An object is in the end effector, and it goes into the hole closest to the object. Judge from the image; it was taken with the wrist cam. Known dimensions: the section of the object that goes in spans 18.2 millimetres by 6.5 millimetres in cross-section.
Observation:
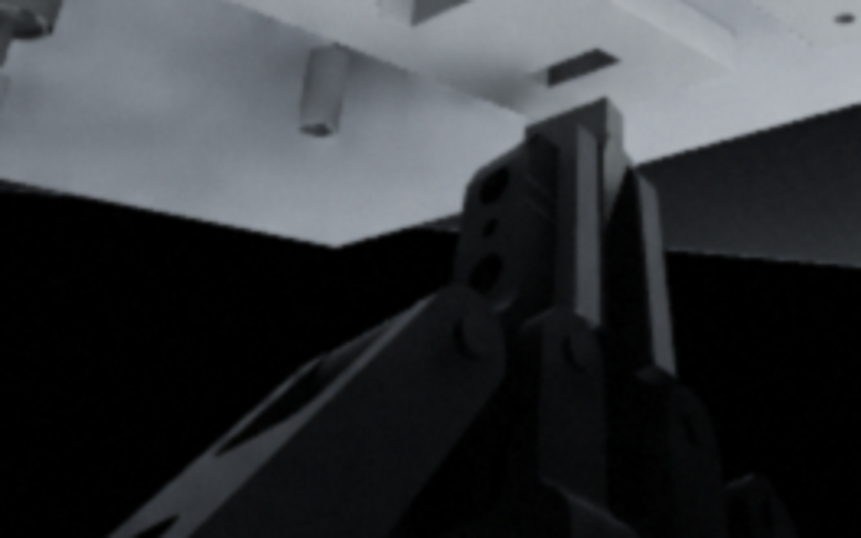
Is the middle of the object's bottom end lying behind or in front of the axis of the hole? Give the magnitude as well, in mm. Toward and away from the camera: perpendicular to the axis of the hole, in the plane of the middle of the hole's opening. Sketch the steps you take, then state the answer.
Leading end at (573, 122), hole at (571, 69)
Gap along the axis ≈ 10.2 mm
Pushed straight in, it lands at (573, 72)
Its miss has a component of 3.3 px away from the viewer
Scale that way ≈ 2.09 px/mm
Offset = 3.3 / 2.09 = 1.6 mm
Answer: Behind, 1.6 mm
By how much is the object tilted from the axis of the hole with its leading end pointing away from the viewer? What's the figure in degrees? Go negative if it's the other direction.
21
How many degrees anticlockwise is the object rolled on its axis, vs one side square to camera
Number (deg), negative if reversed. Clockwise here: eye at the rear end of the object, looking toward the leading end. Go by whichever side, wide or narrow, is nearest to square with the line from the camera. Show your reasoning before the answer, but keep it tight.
Across its leading end, its midline runs from (533, 137) to (615, 106)
Square to the camera, that would run from (526, 119) to (621, 125)
So it's rolled about 33° anticlockwise
Answer: 33
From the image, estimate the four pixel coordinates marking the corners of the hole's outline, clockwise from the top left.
(521, 77), (596, 48), (622, 61), (548, 88)
